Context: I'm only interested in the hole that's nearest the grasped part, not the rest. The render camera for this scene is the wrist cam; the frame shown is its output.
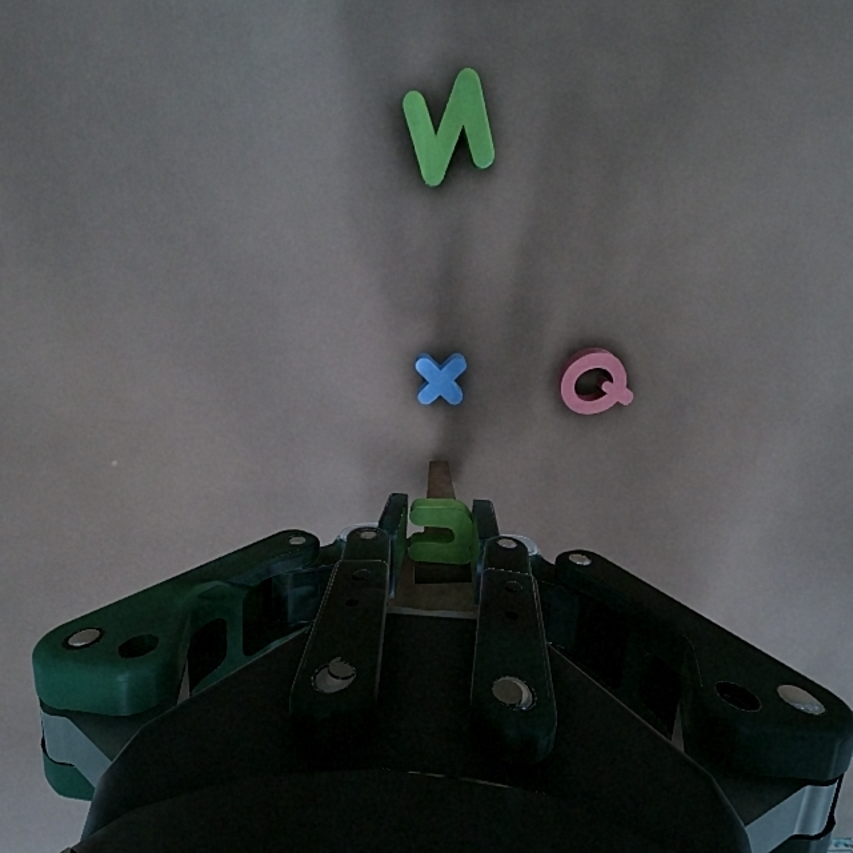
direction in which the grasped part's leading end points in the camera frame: [0.00, 0.97, 0.23]
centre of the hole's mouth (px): (446, 573)
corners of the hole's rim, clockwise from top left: (413, 565), (477, 563), (480, 582), (413, 584)
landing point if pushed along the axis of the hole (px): (441, 567)
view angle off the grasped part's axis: 59.4°
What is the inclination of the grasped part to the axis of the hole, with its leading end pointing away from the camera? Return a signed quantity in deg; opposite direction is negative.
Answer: -13.9
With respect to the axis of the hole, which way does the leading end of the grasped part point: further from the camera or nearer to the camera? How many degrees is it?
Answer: nearer, 13.9°
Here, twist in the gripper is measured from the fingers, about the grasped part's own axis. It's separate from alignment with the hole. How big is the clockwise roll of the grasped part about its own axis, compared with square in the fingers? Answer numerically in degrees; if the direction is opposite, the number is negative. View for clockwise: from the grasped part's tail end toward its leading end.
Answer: -0.6
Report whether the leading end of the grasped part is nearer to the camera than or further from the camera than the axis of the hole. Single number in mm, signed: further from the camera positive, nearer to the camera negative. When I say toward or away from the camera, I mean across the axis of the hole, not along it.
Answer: 3.2
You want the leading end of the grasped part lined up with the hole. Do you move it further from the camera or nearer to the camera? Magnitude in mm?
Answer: nearer, 3.2 mm
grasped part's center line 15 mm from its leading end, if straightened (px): (440, 528)
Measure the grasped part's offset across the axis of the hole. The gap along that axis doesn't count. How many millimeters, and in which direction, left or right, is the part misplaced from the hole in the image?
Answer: 1.8 mm, left
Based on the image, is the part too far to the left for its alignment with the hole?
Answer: Yes
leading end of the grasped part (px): (441, 558)
